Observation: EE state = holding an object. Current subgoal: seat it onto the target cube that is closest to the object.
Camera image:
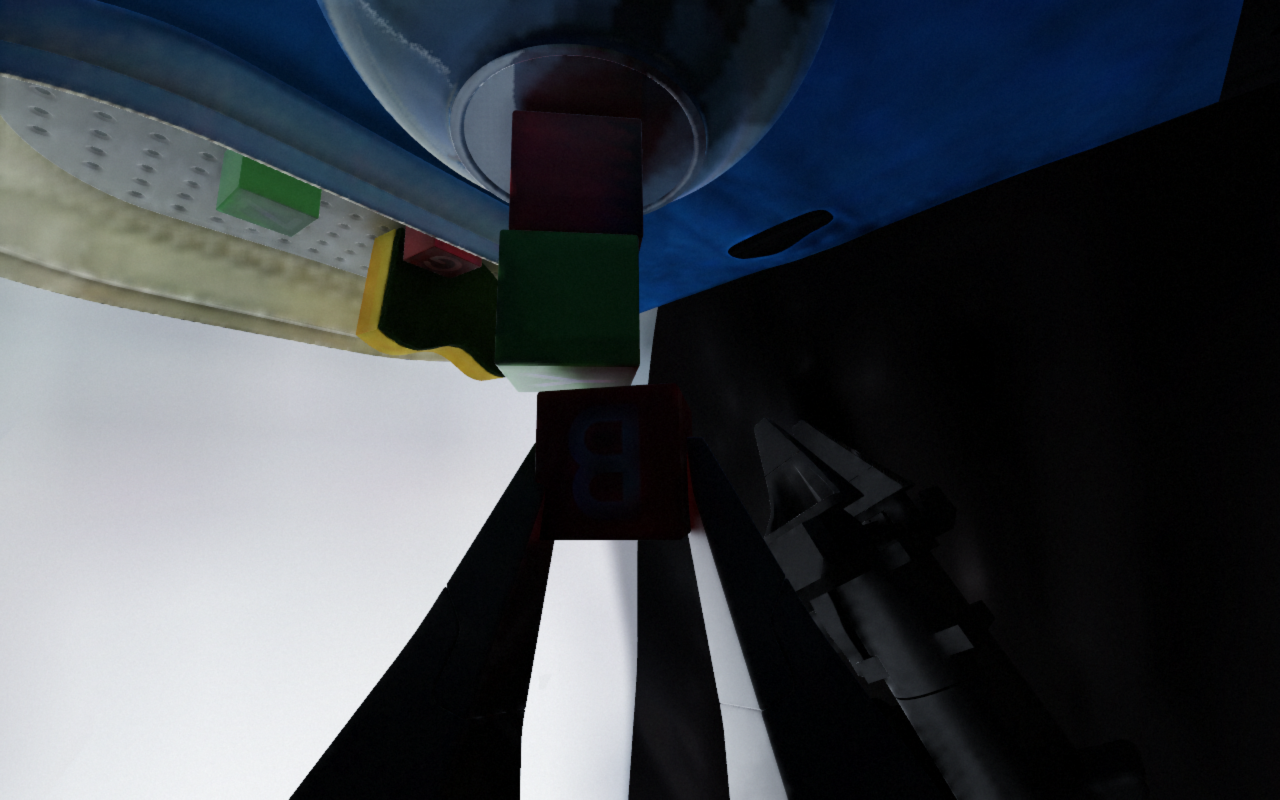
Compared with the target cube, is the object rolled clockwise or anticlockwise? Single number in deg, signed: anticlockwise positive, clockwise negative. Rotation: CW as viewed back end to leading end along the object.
+17.4

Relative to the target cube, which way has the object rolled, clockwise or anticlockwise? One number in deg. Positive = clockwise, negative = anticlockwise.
-17.4

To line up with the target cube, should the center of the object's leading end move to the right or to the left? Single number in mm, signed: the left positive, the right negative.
+11.8

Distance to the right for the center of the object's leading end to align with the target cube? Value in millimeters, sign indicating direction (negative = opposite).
-11.8

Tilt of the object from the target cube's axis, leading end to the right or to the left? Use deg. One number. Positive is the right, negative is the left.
+0.1

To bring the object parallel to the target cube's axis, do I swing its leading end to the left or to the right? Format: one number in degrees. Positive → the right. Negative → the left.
-0.1

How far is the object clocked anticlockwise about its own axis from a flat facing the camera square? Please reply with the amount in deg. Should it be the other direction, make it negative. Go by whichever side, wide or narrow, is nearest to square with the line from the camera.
+13.6

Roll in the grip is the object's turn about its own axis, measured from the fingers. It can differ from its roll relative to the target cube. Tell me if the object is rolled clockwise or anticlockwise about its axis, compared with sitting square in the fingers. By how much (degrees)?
12.0° anticlockwise

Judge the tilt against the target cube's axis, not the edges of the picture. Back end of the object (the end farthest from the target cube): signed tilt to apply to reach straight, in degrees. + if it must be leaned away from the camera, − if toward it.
2.4°

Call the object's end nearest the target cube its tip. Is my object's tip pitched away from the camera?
Yes.
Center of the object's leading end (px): (621, 400)
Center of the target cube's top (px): (570, 381)
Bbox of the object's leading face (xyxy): [535, 381, 691, 415]
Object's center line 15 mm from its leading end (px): (622, 466)
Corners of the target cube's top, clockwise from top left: (492, 364), (640, 366), (629, 393), (516, 392)
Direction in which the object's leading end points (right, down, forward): [-0.02, -0.98, 0.21]

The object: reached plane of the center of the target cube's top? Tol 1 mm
No
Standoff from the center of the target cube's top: 4.7 mm
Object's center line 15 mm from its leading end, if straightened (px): (622, 466)
